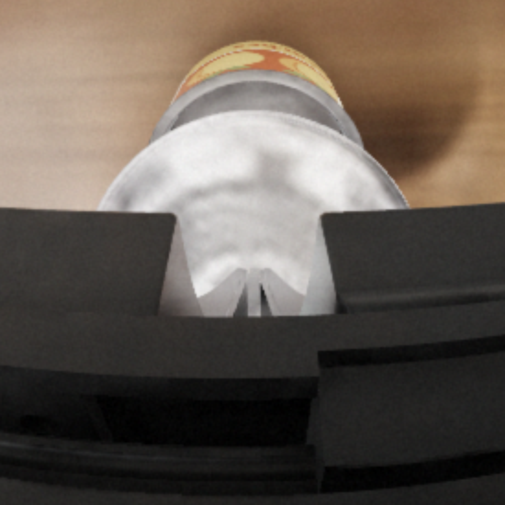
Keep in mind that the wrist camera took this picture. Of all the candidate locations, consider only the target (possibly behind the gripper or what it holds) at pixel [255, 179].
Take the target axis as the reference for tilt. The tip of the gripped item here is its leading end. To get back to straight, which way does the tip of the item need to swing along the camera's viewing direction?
Toward the camera

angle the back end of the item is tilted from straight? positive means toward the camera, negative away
+14°

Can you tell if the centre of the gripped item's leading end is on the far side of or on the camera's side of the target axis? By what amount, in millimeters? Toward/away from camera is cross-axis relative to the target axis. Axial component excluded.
Far side, 23.9 mm

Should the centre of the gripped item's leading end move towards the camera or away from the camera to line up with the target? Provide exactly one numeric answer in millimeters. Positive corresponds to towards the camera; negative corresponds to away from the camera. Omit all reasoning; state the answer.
23.9

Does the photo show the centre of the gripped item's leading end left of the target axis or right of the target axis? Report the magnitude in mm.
Right, 0.6 mm

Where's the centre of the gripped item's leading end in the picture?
[255, 282]

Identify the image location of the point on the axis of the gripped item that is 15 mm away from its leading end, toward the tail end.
[256, 299]

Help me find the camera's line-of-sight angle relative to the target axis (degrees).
21°

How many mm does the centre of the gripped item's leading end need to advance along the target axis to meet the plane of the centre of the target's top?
18.1 mm

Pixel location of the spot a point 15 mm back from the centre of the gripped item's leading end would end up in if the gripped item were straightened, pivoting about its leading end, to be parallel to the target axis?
[255, 311]

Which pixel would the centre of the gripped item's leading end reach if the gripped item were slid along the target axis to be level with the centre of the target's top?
[256, 252]

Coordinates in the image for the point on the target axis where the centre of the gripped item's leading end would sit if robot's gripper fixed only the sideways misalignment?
[254, 204]
